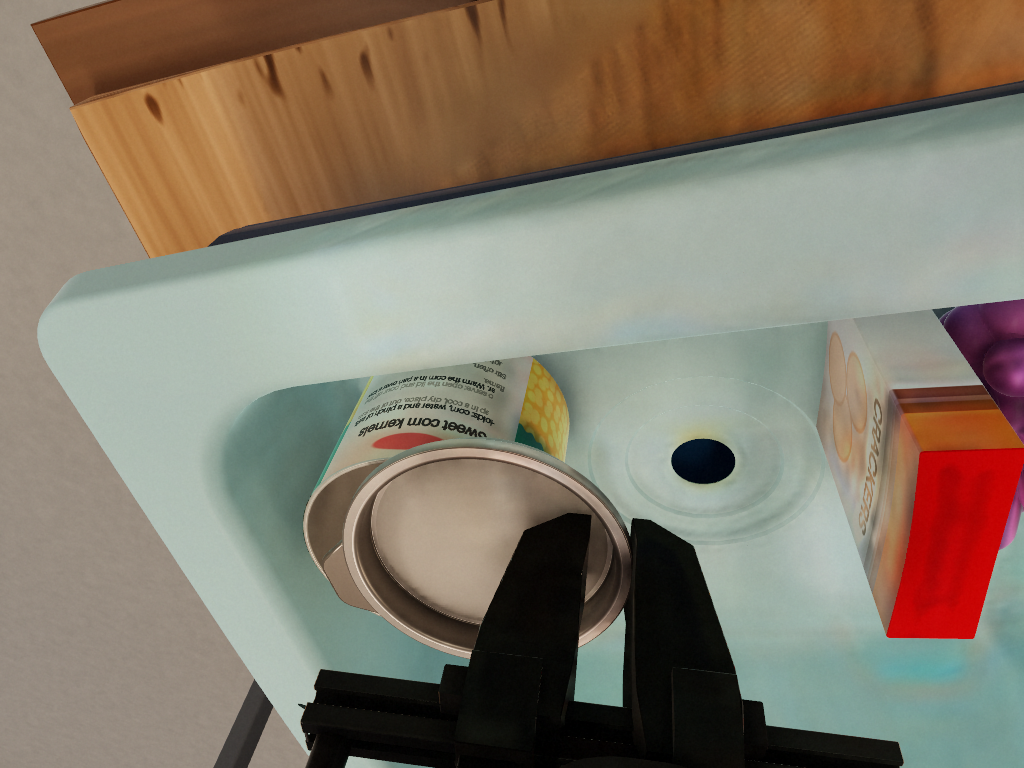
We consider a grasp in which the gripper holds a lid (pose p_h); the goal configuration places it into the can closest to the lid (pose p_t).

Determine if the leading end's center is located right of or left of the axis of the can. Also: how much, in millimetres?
13.7 mm right

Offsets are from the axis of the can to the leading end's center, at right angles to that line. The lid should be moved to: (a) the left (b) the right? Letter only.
a

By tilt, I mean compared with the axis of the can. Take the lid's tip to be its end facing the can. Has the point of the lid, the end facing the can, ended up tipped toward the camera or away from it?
Away from it

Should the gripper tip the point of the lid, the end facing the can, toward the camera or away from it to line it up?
Toward the camera

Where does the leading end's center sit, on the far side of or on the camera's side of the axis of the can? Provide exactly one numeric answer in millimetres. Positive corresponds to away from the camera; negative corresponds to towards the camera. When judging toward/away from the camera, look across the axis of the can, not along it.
-17.1

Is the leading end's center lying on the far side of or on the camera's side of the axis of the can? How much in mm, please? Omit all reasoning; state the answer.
17.1 mm to the camera's side
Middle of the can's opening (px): (424,553)
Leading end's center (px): (491,536)
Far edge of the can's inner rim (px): (407,624)
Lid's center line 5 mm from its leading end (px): (487,552)
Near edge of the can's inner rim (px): (444,468)
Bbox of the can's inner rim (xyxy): [308, 462, 544, 630]
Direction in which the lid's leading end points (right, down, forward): [0.13, -0.52, 0.84]
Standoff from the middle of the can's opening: 4.8 mm
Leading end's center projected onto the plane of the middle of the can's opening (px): (494,521)
